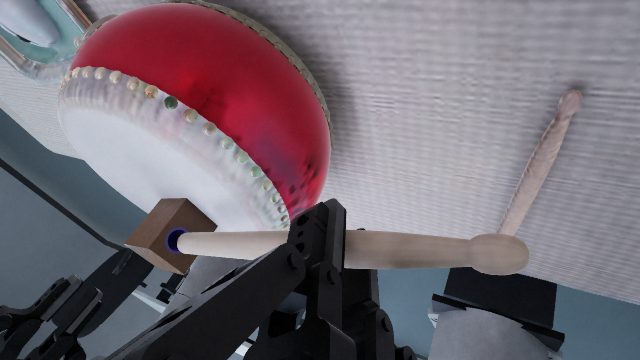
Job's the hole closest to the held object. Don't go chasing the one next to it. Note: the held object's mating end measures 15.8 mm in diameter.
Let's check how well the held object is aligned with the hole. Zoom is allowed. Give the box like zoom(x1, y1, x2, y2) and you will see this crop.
zoom(130, 190, 240, 300)
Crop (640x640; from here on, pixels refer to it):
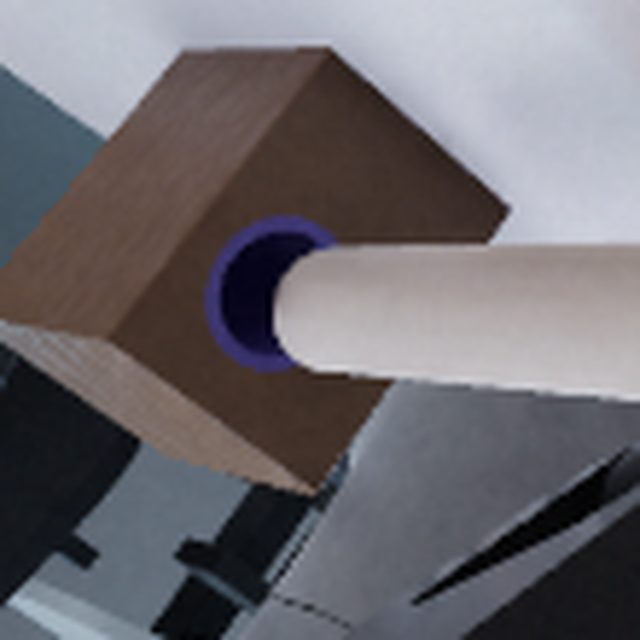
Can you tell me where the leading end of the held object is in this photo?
(328, 308)
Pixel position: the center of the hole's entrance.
(280, 293)
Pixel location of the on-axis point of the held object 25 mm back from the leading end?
(405, 311)
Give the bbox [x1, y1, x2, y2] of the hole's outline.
[219, 230, 337, 356]
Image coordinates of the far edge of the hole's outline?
(336, 301)
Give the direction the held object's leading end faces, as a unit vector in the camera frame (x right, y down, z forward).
[-0.65, 0.11, 0.75]
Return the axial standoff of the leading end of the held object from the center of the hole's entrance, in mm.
18.1
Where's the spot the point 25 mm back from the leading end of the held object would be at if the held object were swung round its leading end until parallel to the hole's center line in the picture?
(430, 323)
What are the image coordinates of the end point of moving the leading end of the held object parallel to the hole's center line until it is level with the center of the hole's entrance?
(261, 299)
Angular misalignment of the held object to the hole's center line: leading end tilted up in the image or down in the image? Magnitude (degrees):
2° down
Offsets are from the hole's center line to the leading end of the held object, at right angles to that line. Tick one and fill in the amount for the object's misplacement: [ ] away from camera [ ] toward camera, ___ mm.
Toward camera, 2.5 mm
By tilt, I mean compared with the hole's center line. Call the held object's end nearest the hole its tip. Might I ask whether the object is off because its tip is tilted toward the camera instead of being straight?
No
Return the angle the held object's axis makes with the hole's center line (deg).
8
